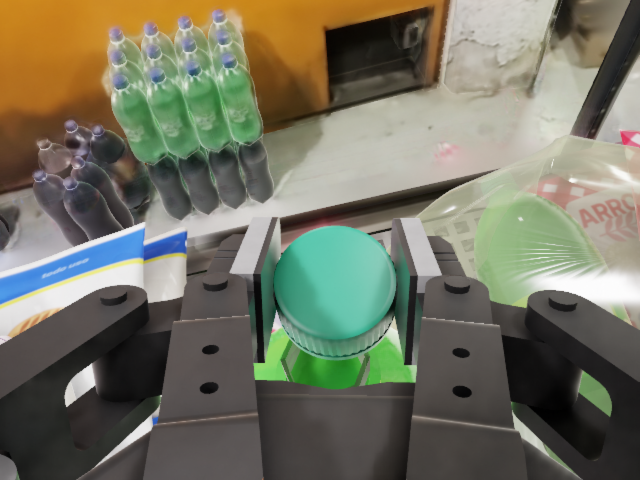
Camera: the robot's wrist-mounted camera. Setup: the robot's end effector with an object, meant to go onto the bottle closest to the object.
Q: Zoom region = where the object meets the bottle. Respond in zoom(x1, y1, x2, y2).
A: zoom(140, 190, 430, 480)
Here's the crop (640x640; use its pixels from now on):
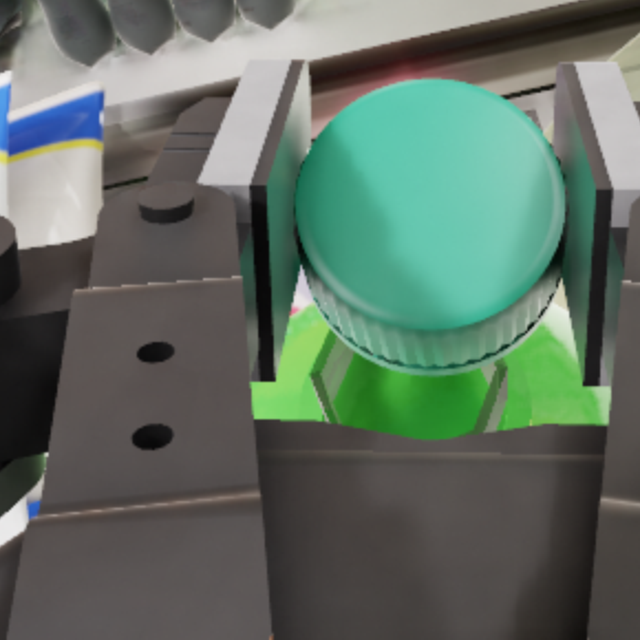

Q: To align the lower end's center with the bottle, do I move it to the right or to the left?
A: Left

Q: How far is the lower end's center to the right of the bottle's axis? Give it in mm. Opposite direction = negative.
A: 5

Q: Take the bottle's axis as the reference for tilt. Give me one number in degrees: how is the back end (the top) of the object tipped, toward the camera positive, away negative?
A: +6°

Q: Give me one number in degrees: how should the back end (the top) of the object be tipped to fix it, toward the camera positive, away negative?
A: -6°

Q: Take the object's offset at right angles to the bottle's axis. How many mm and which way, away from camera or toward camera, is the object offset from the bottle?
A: 7 mm away from the camera.

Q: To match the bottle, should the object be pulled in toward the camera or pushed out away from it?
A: Pulled in
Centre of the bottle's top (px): (408, 369)
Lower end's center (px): (433, 247)
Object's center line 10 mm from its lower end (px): (431, 217)
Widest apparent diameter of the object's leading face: 260 px
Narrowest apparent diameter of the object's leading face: 245 px
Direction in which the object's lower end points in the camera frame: [0.05, 0.44, 0.90]
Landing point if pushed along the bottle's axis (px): (439, 317)
